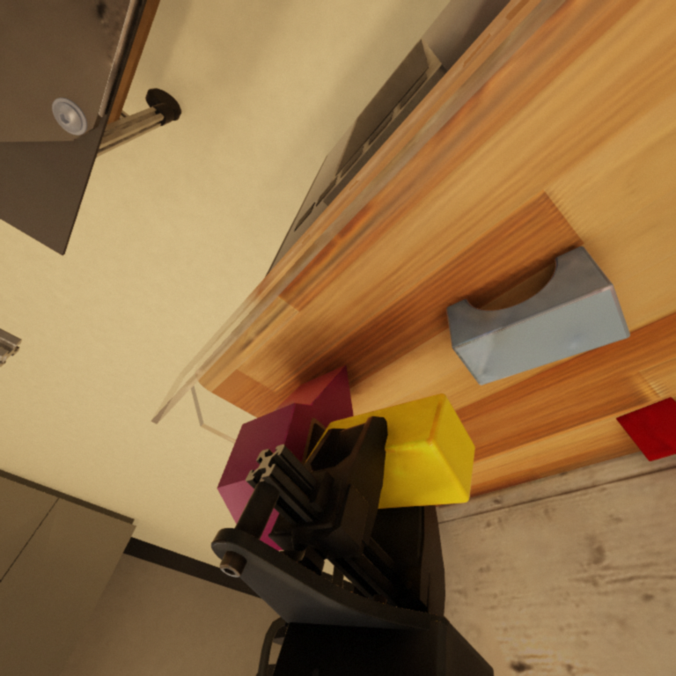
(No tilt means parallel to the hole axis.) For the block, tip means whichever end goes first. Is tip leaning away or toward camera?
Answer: away

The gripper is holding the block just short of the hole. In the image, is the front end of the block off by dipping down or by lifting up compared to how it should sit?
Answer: up

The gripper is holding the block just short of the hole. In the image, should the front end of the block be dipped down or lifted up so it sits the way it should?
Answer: down

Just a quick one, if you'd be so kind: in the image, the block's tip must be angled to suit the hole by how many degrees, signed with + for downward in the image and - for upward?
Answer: +4°

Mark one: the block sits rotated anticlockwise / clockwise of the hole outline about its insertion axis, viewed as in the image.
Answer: clockwise

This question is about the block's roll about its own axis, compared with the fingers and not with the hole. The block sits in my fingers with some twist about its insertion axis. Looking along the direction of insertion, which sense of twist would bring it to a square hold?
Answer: Counterclockwise
